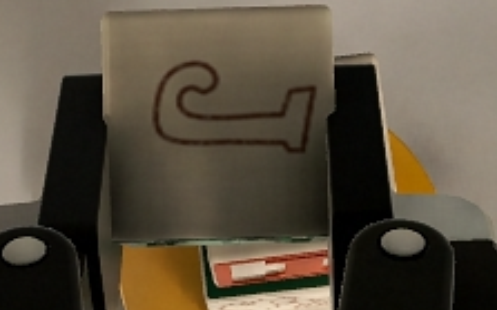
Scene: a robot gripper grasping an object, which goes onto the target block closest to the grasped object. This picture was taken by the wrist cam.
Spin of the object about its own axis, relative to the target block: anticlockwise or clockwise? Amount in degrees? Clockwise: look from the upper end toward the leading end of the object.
Clockwise, 5.6 degrees
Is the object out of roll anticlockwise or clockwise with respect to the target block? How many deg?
Clockwise, 5.6 degrees
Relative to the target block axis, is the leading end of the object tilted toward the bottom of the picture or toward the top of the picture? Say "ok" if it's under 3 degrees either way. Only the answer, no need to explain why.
Up
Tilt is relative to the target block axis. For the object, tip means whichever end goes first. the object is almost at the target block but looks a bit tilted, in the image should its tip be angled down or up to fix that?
its tip should be angled down.
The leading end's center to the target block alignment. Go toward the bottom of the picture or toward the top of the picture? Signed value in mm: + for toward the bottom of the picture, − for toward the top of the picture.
0.3
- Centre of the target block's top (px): (293, 156)
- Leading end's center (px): (225, 143)
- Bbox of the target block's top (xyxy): [184, 49, 405, 266]
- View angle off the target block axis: 11.9 degrees
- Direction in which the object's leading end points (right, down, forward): [0.01, 0.07, 1.00]
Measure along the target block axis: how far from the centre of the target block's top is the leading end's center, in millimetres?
Hard to tell when looking along the axis: about 0 to 24 mm. A side view would settle it.
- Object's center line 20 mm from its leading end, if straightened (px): (222, 111)
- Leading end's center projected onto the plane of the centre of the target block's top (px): (226, 154)
